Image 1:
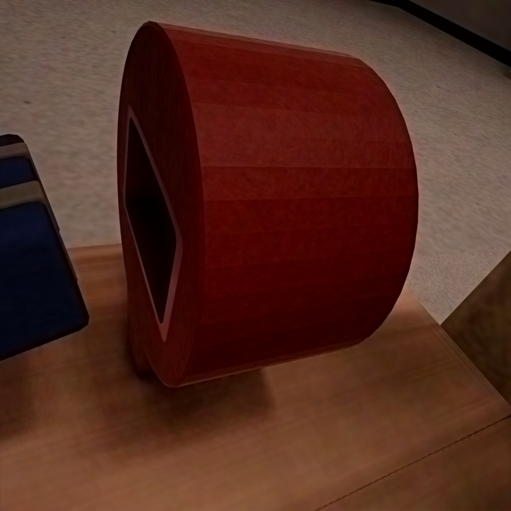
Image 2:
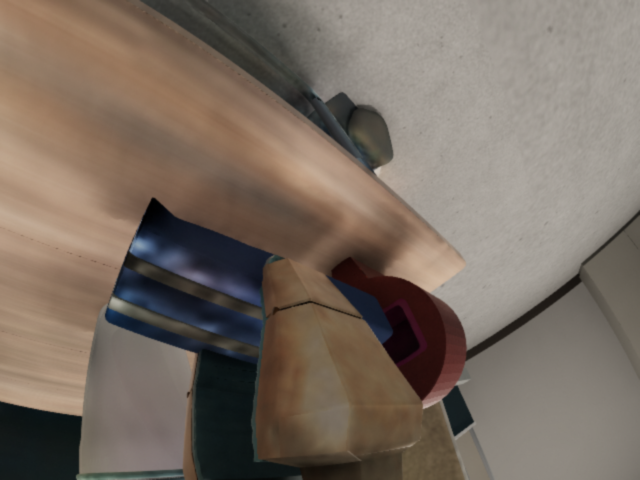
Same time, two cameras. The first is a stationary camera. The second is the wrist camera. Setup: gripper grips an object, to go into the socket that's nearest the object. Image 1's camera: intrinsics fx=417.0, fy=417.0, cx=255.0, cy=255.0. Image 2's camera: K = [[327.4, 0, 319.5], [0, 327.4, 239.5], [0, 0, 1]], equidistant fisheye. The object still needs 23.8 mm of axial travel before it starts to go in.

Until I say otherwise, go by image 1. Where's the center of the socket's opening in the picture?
[144, 213]
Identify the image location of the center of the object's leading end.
[54, 219]
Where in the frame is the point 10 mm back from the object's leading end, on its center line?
[14, 230]
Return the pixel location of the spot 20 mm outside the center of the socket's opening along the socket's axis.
[70, 216]
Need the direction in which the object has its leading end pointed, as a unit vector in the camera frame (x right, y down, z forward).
[0.87, -0.33, 0.37]
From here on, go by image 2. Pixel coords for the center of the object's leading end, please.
[355, 343]
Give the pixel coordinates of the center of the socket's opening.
[374, 346]
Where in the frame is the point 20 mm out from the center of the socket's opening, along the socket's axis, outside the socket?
[359, 344]
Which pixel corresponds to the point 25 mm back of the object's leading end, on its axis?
[325, 334]
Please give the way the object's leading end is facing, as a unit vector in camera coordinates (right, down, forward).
[0.76, 0.40, 0.51]
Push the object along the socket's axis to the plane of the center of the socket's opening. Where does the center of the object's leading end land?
[374, 346]
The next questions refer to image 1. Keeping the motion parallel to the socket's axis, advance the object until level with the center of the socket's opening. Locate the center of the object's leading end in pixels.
[144, 215]
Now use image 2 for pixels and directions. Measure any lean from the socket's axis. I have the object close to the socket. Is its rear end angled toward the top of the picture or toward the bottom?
Top
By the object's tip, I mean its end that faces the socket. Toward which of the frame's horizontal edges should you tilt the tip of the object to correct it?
Toward the top edge
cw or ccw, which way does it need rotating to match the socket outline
cw
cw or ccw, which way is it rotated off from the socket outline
ccw
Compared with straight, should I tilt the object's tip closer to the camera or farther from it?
Farther from the camera.
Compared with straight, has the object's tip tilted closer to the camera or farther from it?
Closer to the camera.
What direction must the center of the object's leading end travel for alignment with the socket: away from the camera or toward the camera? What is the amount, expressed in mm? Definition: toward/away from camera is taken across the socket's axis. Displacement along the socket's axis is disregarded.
toward, 0.4 mm
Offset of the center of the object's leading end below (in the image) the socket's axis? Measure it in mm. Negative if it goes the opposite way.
-0.3
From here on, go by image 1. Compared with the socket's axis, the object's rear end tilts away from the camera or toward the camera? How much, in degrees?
away, 2°
